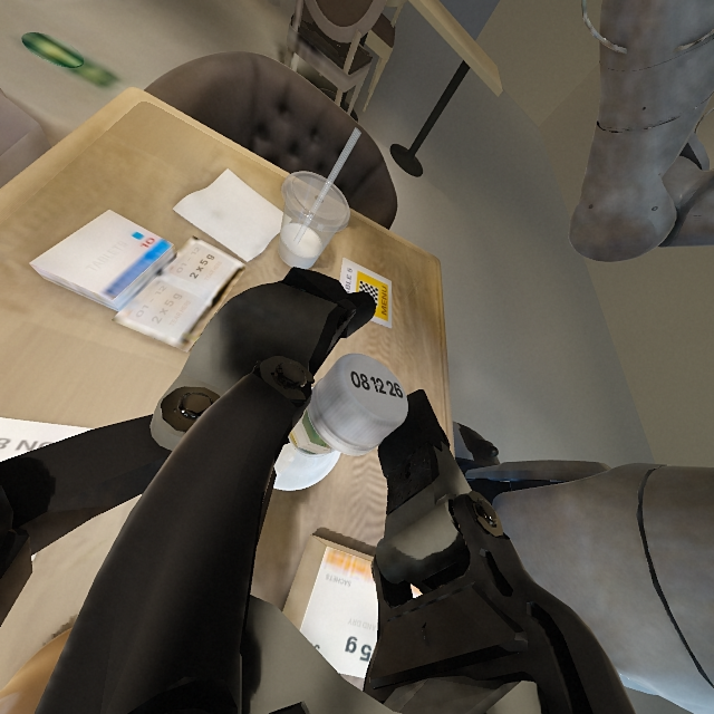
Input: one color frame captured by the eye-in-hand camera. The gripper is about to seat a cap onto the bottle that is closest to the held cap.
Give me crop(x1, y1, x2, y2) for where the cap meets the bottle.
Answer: crop(270, 350, 400, 480)
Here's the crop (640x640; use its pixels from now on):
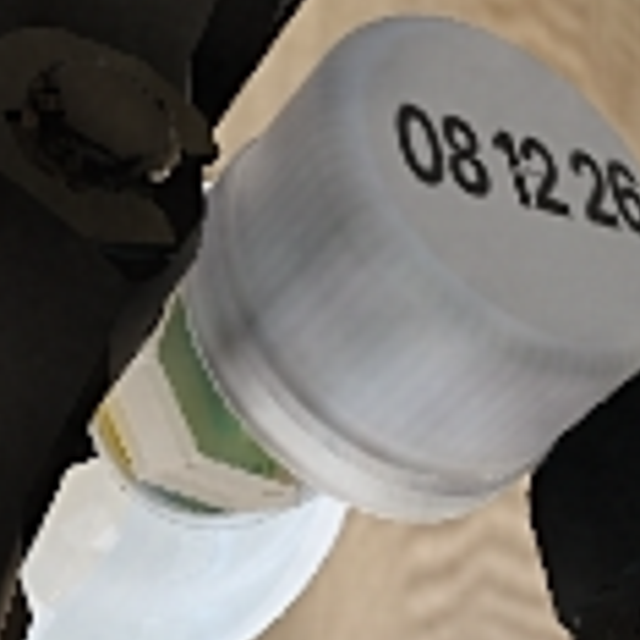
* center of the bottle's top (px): (288, 345)
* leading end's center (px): (362, 325)
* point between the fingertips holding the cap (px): (453, 128)
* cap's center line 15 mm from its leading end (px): (468, 217)
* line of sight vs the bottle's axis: 22.6°
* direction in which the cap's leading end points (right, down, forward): [-0.53, 0.65, 0.55]
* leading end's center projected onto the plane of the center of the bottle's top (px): (290, 353)
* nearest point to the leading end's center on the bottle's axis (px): (360, 317)
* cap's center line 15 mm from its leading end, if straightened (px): (454, 291)
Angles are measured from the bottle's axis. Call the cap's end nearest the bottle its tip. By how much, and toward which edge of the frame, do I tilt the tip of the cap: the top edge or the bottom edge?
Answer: 17.2° toward the top edge
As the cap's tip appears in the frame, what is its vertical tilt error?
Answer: Tip tilted down
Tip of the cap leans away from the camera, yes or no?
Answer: No
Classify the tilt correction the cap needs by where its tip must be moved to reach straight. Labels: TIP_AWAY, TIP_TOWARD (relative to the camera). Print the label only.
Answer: TIP_AWAY
